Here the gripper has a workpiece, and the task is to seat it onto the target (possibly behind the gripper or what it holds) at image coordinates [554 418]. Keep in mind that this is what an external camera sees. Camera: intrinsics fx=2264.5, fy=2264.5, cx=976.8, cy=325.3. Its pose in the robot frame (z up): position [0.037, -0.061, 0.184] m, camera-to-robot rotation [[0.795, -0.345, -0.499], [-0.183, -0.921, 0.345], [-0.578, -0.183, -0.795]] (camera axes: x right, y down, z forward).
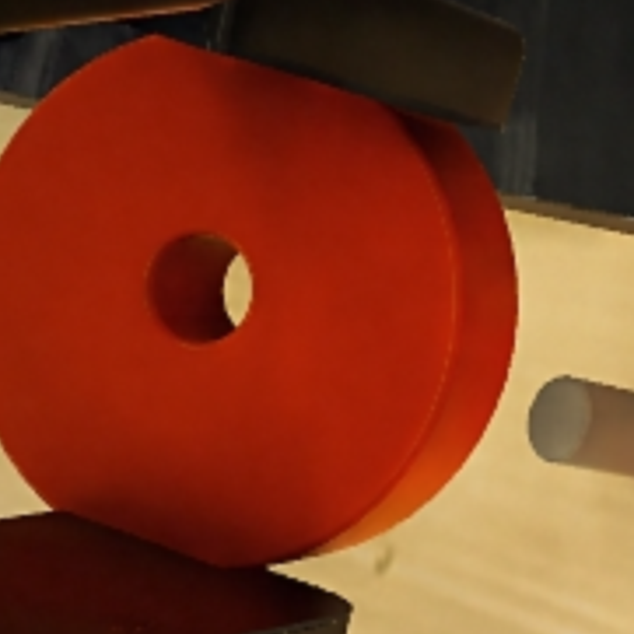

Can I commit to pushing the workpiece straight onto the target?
No. Swing the workpiece's rear end 6° up in the image and 26° away from the camera, pivoting on its leading end. Move the workpiece 0.4 cm down in the image and 0.9 cm toward the camera. Then slide it straight on.

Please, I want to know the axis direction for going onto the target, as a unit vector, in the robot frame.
[0.00, 0.00, -1.00]

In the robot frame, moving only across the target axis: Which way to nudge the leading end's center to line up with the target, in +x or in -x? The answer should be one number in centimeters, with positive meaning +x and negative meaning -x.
0.6

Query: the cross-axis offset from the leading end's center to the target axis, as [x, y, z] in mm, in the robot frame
[5.8, -7.7, 0.0]

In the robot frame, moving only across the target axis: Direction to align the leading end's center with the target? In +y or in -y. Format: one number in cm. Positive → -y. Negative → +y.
0.8

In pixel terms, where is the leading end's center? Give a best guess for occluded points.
(278, 301)

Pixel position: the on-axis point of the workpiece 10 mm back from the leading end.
(205, 299)

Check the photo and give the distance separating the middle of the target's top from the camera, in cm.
17.6 cm

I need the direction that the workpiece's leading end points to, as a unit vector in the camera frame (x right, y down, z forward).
[0.19, 0.00, 0.98]

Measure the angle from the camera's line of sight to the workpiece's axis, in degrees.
28°

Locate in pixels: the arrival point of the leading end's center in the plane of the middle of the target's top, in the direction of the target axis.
(492, 351)

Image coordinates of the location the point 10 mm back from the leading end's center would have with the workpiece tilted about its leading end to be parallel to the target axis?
(157, 273)
